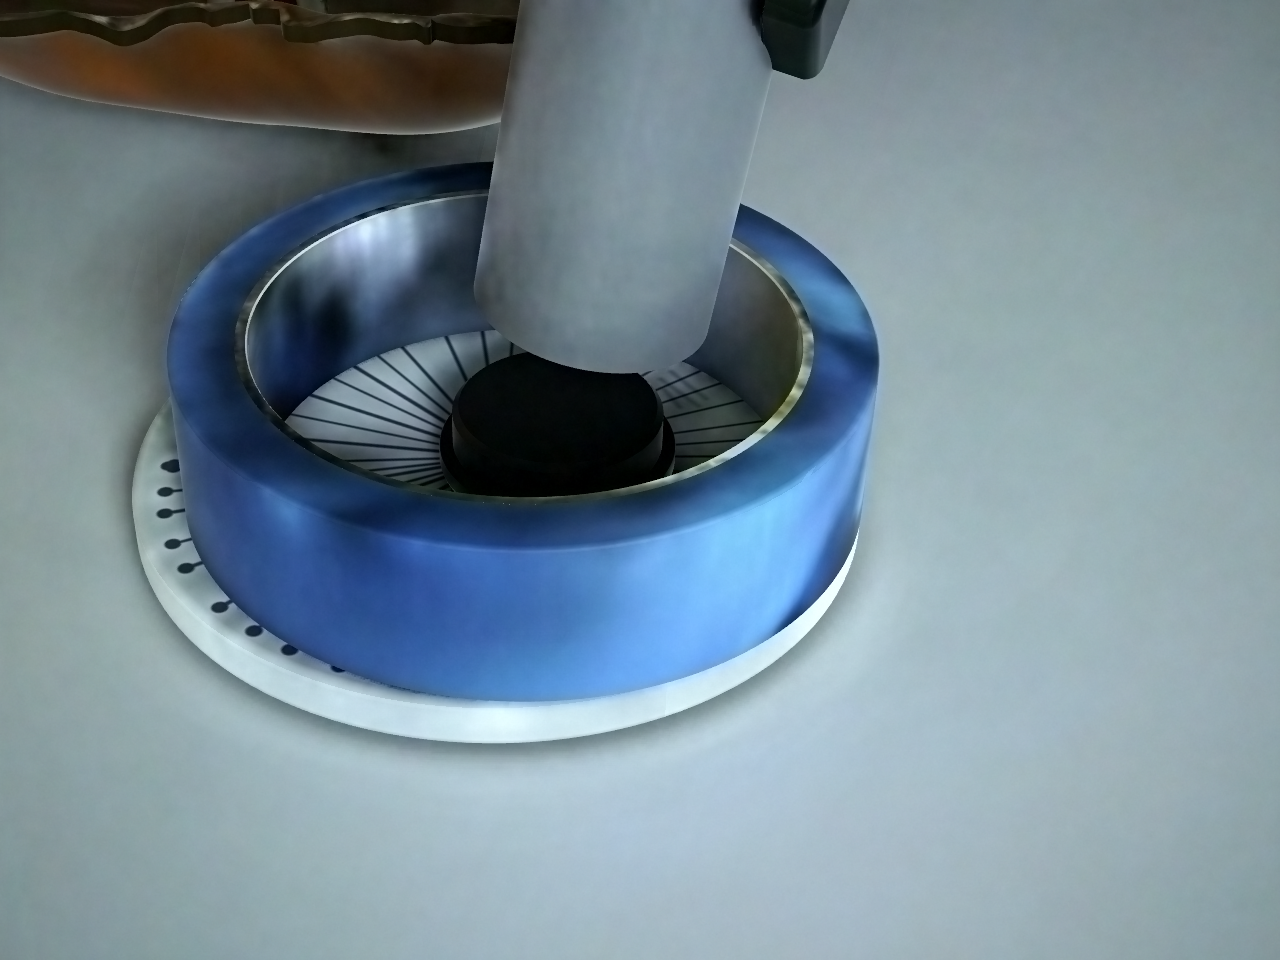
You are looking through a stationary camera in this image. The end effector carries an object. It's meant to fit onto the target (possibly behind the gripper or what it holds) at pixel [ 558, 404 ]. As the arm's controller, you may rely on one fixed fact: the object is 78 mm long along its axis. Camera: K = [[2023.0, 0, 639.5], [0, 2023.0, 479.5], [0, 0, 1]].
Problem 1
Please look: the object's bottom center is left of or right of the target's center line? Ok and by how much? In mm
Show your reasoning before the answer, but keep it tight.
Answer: Bottom at (592, 303), target at (558, 404)
Gap along the axis ≈ 20.0 mm
Pushed straight on, it lands at (589, 426)
Its miss has a component of 31.7 px right
Scale that way ≈ 7.21 px/mm
Offset = 31.7 / 7.21 = 4.4 mm
Answer: 4.4 mm right
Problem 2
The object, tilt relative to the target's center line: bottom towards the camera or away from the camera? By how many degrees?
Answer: 1 degree away
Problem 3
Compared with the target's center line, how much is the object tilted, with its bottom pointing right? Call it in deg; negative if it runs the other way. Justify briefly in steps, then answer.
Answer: Bottom at (592, 303)
30 mm back along its center line: (634, 100)
If it were straight, that would be at (596, 95)
The difference has a component of 37.4 px right
At about 8.14 px/mm, that's 37.4 / 8.14 = 4.6 mm
Its rear end leans asin(4.6 / 30) = 9° that way, so its bottom points left
Answer: -9
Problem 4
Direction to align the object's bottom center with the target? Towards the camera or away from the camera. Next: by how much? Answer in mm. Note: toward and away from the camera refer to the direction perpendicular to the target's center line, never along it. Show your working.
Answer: Bottom at (592, 303), target at (558, 404)
Gap along the axis ≈ 20.0 mm
Pushed straight on, it lands at (589, 426)
Its miss has a component of 22.3 px towards the camera
Scale that way ≈ 4.15 px/mm
Offset = 22.3 / 4.15 = 5.4 mm
Answer: 5.4 mm away
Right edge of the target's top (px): (664, 405)
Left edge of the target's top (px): (450, 402)
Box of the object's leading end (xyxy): [473, 239, 708, 373]
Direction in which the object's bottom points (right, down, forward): [-0.19, 0.78, 0.60]
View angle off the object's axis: 58 degrees
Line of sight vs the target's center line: 55 degrees
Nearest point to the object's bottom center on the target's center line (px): (559, 281)
